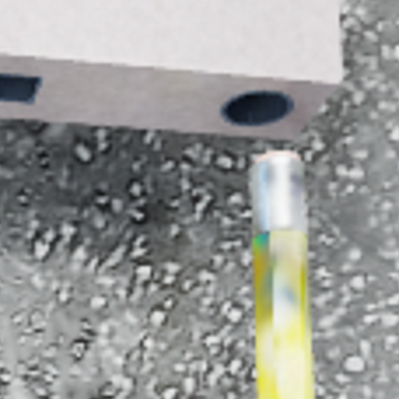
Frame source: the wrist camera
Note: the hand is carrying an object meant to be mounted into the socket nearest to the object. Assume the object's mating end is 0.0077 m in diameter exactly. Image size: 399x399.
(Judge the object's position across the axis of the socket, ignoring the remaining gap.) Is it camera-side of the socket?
No.

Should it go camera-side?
Yes.

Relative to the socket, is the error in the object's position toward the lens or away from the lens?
Away from the lens

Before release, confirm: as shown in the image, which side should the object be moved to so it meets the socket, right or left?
Left

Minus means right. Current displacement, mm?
-2.1 mm

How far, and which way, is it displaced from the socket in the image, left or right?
2.1 mm right
